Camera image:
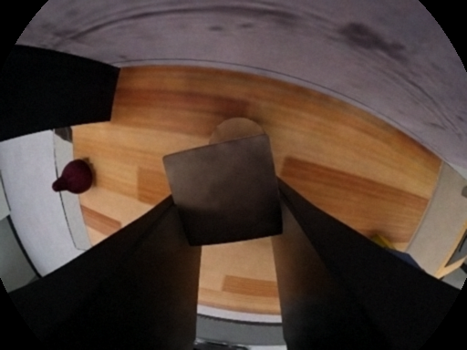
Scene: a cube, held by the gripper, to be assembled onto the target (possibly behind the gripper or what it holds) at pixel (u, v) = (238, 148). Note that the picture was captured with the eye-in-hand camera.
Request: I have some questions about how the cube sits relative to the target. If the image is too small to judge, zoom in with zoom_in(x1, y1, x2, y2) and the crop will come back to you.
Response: zoom_in(110, 70, 320, 280)
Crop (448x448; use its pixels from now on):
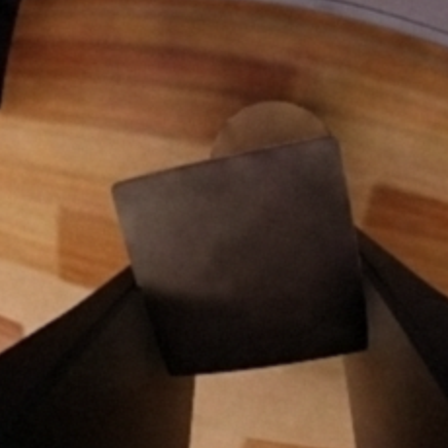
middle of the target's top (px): x=274, y=166
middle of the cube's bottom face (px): x=251, y=244
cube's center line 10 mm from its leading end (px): x=245, y=266
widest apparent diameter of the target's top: 131 px
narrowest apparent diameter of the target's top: 127 px
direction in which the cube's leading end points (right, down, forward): [0.05, -0.23, 0.97]
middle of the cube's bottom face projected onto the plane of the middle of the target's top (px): x=263, y=201

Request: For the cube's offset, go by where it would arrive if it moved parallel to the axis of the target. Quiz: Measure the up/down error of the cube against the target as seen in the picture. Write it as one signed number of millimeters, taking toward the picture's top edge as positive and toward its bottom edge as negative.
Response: -7.9 mm

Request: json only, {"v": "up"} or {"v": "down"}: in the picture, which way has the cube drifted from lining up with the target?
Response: {"v": "down"}

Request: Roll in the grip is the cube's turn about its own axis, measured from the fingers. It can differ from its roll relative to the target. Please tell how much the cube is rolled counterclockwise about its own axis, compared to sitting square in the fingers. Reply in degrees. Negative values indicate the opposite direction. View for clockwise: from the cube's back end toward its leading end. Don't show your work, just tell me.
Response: 7

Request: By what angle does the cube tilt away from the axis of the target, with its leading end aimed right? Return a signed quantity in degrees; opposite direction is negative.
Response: -1

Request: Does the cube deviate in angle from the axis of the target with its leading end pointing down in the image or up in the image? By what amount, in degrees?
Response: 5° down

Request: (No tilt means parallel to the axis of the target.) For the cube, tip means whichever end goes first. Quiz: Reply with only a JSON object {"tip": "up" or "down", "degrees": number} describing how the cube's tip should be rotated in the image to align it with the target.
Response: {"tip": "up", "degrees": 5}
